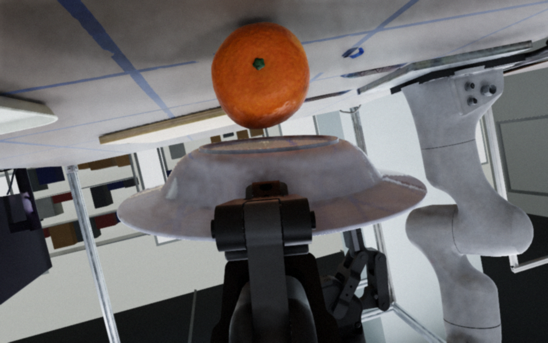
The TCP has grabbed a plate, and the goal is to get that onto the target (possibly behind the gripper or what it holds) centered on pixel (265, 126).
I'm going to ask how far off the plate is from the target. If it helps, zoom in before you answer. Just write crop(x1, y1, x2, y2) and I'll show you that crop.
crop(180, 20, 380, 220)
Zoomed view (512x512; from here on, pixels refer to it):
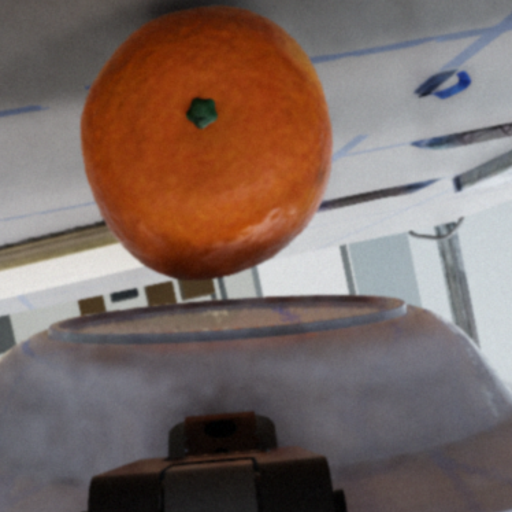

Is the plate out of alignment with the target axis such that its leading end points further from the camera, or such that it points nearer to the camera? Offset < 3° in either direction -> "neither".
nearer

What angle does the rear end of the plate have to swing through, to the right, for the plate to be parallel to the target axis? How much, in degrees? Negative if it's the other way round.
8

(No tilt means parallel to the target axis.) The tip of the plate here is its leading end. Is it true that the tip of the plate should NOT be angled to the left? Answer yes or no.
no

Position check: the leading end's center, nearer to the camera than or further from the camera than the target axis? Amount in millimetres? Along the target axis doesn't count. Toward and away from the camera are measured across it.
Unclear from this view: somewhere between 9.0 mm nearer and 21.0 mm further. A closer look or another angle would help.
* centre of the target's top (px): (217, 273)
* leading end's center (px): (227, 311)
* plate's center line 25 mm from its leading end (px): (232, 395)
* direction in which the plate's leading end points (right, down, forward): [-0.07, -0.98, -0.17]
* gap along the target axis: 11.6 mm
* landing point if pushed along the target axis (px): (218, 272)
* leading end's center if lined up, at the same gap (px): (226, 311)
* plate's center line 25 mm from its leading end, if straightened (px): (245, 394)
